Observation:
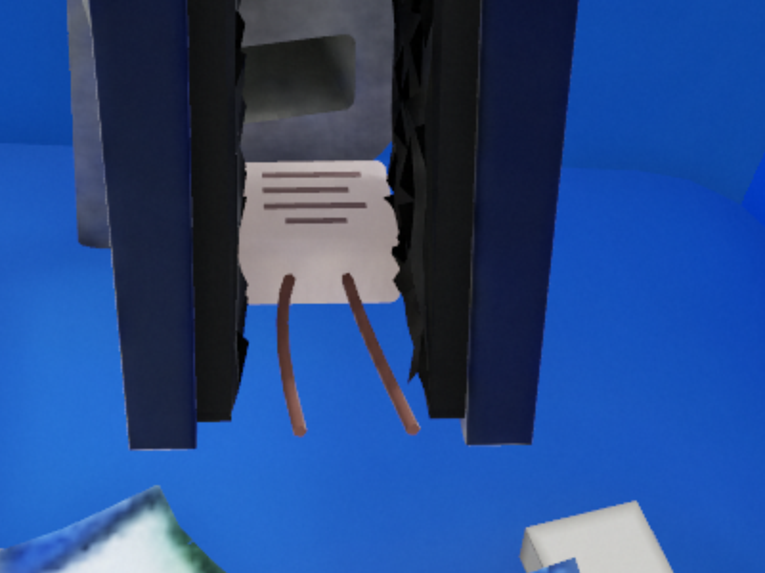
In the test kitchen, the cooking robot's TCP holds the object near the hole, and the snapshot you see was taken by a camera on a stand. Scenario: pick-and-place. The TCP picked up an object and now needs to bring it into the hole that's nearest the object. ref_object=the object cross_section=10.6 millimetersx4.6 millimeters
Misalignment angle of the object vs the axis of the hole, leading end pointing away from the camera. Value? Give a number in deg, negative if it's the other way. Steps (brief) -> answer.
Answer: Leading end at (309, 189)
30 mm back along its center line: (329, 388)
If it were straight, that would be at (435, 479)
The difference has a component of 107.3 px closer to the camera
At about 12.45 px/mm, that's 107.3 / 12.45 = 8.6 mm
Its rear end leans asin(8.6 / 30) = 17° that way, so its leading end points farther from the camera
=> 17
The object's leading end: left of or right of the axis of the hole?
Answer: Left
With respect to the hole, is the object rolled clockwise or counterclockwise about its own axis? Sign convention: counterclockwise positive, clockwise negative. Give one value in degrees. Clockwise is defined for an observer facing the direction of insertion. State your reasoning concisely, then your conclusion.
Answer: Across its leading end, its midline runs from (234, 189) to (384, 188)
Matched to the hole, that would run from (235, 192) to (384, 185)
So it's rolled about 2° clockwise
=> -2
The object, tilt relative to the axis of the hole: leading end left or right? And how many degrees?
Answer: Right, 6 degrees
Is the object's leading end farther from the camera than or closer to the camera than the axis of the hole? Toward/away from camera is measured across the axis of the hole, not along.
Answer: Farther
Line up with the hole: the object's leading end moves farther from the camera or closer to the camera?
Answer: Closer
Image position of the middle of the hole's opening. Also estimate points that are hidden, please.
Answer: (273, 82)
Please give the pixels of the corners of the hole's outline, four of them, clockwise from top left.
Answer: (188, 53), (356, 32), (354, 108), (191, 131)
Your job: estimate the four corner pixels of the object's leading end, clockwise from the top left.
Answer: (234, 159), (385, 157), (384, 218), (235, 219)
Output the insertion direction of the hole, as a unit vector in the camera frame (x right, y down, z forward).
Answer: [-0.23, -0.55, 0.80]
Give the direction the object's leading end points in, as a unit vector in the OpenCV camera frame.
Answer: [-0.02, -0.35, 0.93]
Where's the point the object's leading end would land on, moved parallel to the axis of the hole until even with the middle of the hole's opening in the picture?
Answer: (271, 100)
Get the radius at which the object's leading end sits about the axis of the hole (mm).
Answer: 1.7 mm
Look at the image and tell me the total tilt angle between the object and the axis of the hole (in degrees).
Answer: 18 degrees
